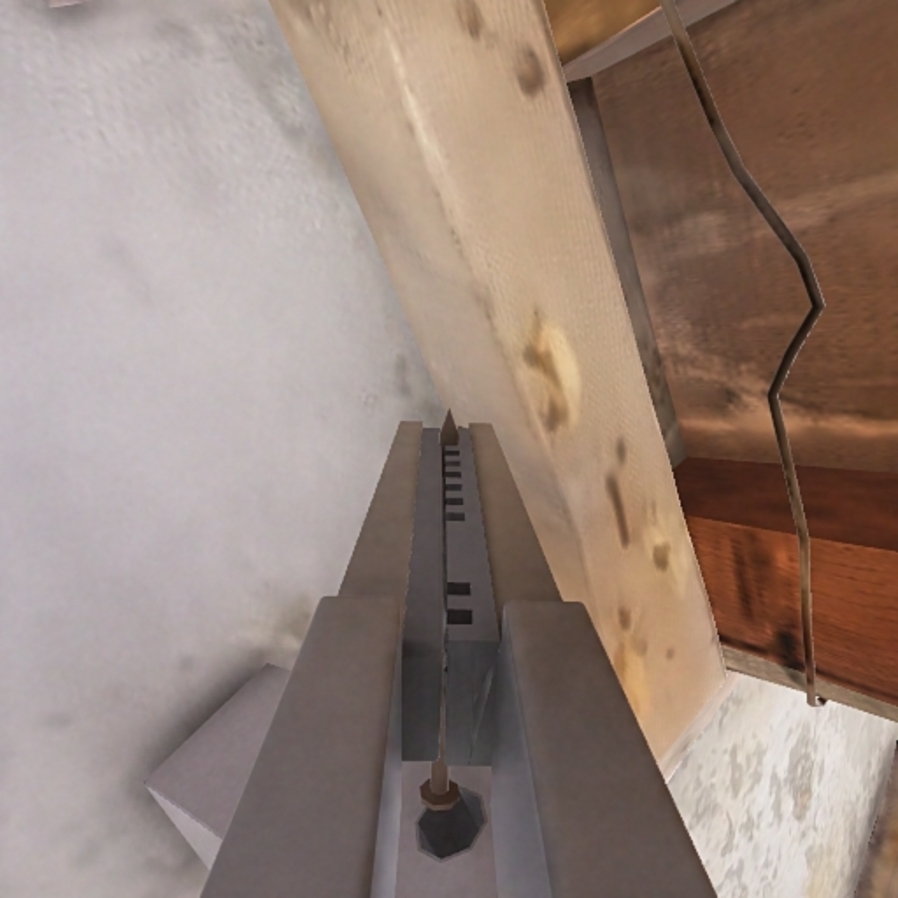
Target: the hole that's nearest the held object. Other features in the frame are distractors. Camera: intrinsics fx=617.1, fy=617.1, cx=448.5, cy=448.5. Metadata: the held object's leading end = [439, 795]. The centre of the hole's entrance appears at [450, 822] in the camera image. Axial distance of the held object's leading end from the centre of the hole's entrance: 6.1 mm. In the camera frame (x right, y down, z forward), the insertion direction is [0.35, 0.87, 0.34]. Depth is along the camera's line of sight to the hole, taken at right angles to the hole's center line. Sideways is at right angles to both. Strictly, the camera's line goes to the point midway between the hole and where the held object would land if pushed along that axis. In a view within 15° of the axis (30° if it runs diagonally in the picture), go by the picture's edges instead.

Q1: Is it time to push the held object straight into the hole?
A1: Not yet. Swing the held object's rear end 25° left and 2° closer to the camera, pivoting on its leading end. Then push it straight in.
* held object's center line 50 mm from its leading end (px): [447, 489]
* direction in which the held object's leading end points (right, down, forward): [-0.03, 0.99, 0.17]
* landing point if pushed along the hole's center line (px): [452, 821]
